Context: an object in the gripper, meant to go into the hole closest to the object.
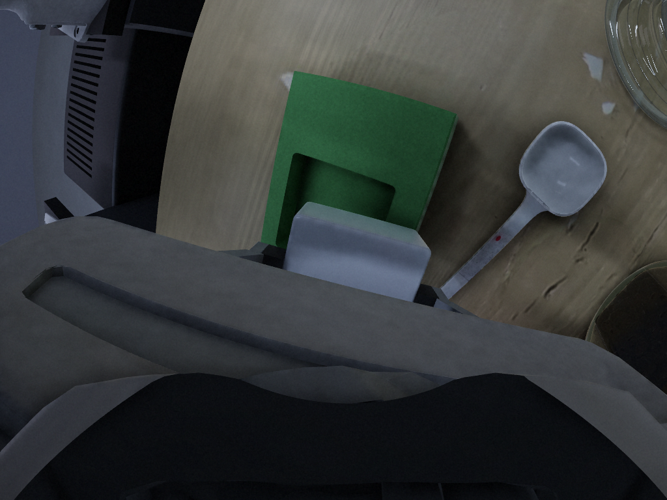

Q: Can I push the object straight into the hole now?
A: No. Swing the object's back end 19.4° left and 3.6° down in the image, pivoting on its leading end. Shift the object 16 mm left and 20 mm up in the image. Then slide it straight in.
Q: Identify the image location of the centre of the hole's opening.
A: (328, 219)
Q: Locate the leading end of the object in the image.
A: (347, 268)
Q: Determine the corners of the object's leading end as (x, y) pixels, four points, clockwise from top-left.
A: (305, 200), (418, 230), (384, 327), (283, 302)
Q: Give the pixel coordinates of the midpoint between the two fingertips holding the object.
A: (346, 280)
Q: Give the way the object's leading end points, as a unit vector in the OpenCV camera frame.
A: [0.06, -0.32, 0.95]
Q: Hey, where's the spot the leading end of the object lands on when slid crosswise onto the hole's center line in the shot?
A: (317, 226)
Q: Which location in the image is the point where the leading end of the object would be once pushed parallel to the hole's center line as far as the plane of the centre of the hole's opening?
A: (356, 258)
